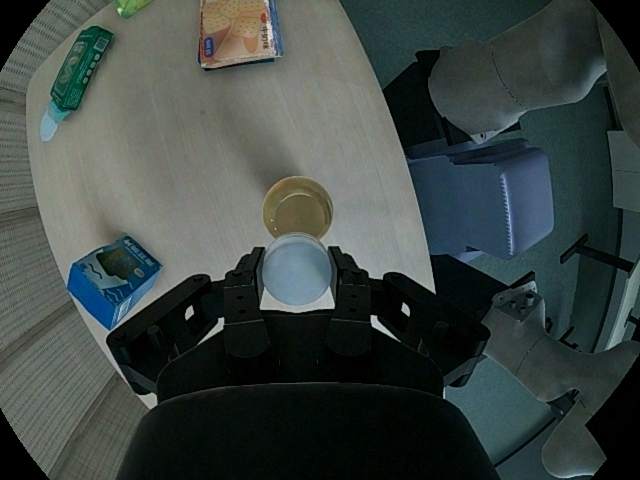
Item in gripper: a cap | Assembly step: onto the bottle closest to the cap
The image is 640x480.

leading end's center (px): (296, 263)
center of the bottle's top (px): (299, 219)
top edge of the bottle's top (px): (299, 194)
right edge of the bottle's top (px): (324, 219)
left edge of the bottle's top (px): (274, 220)
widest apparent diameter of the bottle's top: 50 px
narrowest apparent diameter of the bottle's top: 49 px
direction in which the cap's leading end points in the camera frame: [-0.10, -0.30, 0.95]
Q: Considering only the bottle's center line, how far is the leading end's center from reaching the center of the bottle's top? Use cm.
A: Hard to tell from nearly end-on: about 2.00 to 3.90 cm. A side view would help.
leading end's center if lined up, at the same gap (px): (301, 225)
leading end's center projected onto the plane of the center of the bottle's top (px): (295, 252)
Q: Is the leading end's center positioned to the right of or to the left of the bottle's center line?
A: left
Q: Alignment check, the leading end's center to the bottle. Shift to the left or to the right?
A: right
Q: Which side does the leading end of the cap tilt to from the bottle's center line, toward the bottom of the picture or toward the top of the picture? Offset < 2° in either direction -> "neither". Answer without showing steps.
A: up
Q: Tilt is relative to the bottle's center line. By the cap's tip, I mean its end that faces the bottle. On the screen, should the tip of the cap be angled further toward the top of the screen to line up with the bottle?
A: No
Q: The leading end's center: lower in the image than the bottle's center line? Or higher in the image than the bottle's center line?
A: lower
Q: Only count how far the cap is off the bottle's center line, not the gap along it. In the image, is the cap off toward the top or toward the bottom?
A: Bottom
